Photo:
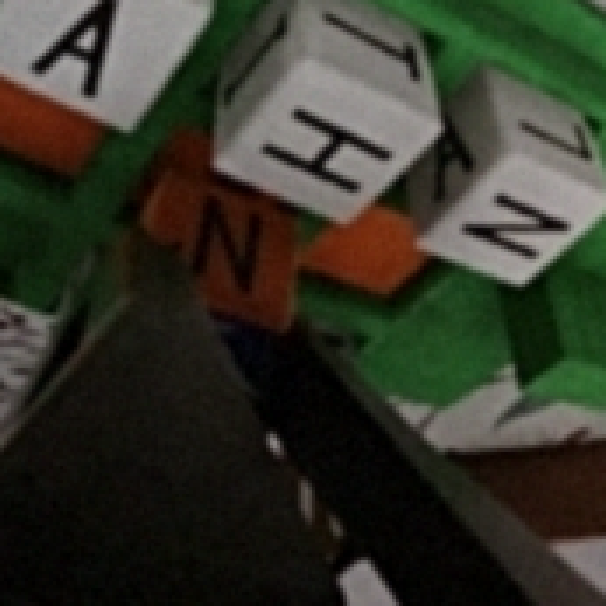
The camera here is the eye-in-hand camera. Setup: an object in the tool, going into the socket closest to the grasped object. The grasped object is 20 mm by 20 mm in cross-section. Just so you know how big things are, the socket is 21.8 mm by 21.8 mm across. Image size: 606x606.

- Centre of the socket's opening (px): x=212, y=204
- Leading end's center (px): x=209, y=232
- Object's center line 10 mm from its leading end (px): x=198, y=286
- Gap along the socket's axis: 6 mm
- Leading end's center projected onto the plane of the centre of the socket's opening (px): x=211, y=202
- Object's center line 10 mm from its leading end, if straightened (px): x=205, y=288

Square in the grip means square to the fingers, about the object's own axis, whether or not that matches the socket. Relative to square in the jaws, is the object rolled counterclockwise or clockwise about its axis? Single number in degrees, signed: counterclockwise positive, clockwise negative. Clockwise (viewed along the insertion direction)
13

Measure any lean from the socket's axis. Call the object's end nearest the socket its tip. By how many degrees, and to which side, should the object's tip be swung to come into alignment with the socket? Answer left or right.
5 degrees, left
